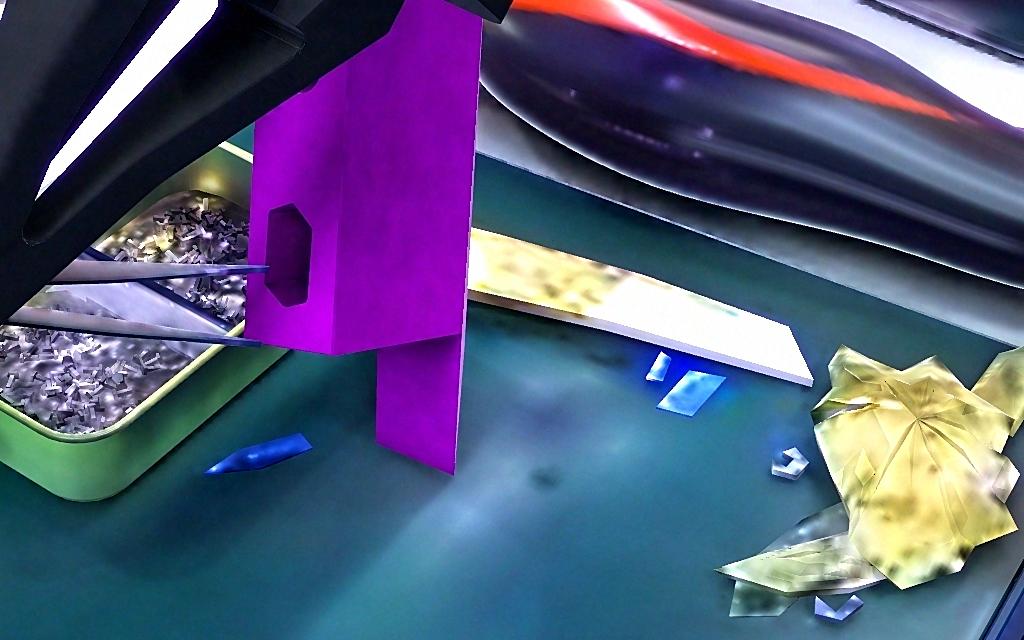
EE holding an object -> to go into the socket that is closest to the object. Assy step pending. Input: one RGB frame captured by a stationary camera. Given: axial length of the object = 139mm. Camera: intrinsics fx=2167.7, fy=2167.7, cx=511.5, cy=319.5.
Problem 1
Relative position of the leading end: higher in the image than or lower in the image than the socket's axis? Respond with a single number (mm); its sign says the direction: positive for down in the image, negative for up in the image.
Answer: 8.5

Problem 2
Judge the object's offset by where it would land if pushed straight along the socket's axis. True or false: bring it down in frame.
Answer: False

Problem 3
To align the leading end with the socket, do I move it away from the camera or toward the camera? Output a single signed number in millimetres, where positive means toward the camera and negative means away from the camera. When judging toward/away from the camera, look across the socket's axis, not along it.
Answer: 5.0

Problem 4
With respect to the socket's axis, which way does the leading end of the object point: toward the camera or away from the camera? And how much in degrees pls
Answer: away, 4.5°

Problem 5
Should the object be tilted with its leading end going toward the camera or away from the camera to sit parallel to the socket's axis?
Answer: toward

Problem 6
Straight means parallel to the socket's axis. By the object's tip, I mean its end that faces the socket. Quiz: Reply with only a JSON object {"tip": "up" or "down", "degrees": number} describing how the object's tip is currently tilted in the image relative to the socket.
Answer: {"tip": "down", "degrees": 6.0}

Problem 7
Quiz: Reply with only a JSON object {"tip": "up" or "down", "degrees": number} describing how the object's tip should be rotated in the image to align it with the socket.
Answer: {"tip": "up", "degrees": 6.0}

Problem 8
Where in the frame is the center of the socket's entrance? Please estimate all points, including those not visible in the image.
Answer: x=288, y=255

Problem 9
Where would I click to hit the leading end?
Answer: x=264, y=306

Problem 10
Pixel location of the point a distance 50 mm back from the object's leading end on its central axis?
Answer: x=91, y=296

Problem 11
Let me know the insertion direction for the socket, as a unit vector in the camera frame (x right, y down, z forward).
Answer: [0.50, -0.09, 0.86]

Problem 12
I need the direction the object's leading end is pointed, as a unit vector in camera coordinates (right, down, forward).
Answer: [0.44, 0.03, 0.90]

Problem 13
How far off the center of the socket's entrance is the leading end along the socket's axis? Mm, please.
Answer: 2.1 mm

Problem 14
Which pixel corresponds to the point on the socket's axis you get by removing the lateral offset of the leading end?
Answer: x=281, y=255

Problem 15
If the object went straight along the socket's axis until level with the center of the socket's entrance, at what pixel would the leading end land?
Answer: x=271, y=305
